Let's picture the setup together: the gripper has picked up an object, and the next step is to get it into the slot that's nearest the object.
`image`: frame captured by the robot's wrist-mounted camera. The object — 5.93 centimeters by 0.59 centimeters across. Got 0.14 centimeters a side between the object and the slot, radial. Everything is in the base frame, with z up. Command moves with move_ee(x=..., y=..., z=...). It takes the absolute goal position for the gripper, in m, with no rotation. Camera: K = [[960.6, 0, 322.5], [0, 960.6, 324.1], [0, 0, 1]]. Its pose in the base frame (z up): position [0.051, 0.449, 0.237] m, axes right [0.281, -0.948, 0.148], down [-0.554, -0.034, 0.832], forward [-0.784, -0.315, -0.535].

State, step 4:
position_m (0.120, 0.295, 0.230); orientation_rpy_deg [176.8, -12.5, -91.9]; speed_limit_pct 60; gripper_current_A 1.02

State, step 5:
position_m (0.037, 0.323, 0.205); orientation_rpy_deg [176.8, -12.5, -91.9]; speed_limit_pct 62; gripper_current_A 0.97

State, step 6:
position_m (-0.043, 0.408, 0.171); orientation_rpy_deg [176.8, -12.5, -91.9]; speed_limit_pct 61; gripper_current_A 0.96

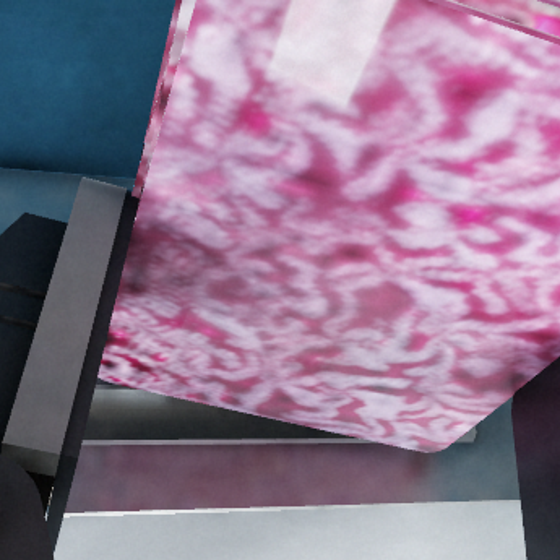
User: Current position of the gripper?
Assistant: (-0.043, 0.408, 0.171)

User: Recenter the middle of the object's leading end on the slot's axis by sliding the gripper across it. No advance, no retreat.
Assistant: move_ee(x=-0.043, y=0.409, z=0.172)
